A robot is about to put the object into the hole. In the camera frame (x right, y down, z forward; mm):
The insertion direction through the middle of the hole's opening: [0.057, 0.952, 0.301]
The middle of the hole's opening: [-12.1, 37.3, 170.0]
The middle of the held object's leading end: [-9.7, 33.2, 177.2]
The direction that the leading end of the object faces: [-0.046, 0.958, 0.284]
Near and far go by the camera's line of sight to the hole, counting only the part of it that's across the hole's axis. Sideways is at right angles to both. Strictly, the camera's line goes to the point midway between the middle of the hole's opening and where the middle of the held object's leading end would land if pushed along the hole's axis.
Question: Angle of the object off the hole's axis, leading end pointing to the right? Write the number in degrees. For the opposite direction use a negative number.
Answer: -6
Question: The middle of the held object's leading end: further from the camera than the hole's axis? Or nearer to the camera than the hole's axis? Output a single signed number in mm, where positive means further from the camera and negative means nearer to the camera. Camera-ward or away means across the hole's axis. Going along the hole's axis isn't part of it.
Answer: 8
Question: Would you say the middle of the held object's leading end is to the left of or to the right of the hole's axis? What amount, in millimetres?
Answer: Right, 3 mm
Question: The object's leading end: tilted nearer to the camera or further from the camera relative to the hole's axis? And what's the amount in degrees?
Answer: 0 degrees
